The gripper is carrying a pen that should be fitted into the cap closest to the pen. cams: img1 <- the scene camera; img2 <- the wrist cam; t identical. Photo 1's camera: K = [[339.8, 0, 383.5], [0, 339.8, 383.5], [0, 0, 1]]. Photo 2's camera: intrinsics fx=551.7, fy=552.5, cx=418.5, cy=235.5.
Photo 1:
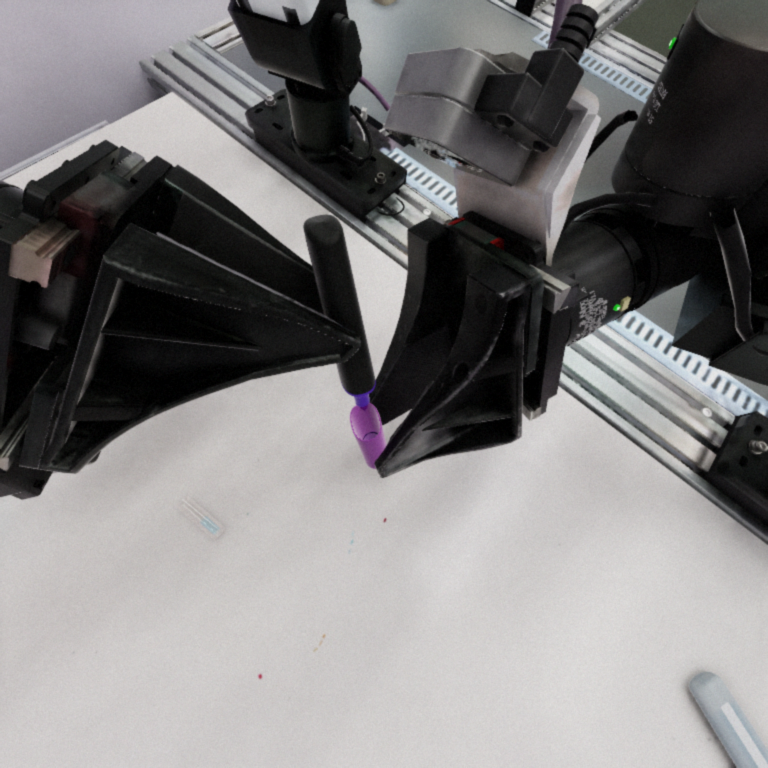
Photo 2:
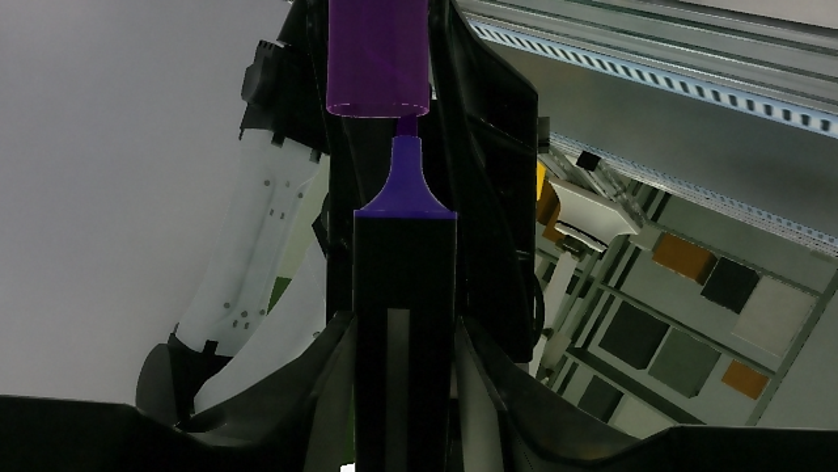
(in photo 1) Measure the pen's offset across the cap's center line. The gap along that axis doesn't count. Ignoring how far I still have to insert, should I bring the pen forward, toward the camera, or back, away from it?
I should bring it forward.

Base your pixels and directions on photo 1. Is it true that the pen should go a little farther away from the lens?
No

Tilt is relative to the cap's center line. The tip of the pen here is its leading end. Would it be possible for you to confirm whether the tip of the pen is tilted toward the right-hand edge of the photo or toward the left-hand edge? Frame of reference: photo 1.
It is tilted toward the left-hand edge.

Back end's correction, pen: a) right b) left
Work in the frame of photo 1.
b

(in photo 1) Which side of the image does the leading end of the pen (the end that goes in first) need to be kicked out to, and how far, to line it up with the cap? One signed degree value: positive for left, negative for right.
-3°
